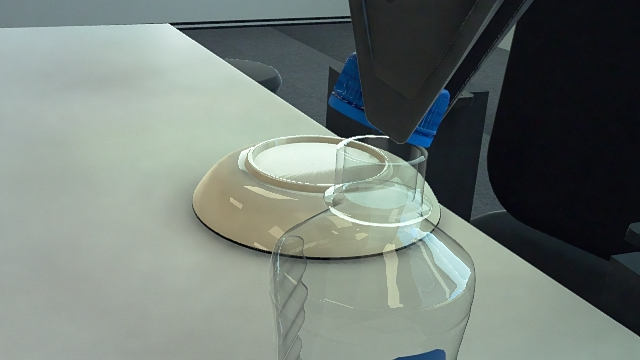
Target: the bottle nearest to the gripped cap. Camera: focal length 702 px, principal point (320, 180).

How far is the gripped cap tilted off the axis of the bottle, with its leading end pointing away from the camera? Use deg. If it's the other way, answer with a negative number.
-11
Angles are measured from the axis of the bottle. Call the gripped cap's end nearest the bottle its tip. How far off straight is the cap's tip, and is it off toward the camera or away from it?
11°, toward the camera
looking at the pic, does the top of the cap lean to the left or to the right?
right
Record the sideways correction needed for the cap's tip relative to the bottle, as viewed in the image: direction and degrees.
Right, 19°
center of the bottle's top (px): (382, 149)
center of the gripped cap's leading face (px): (378, 124)
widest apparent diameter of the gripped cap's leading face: 111 px
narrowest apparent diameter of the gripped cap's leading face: 12 px
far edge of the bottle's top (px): (383, 134)
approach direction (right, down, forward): [-0.05, 0.92, 0.38]
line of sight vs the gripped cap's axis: 84°
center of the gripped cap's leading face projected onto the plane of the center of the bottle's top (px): (376, 148)
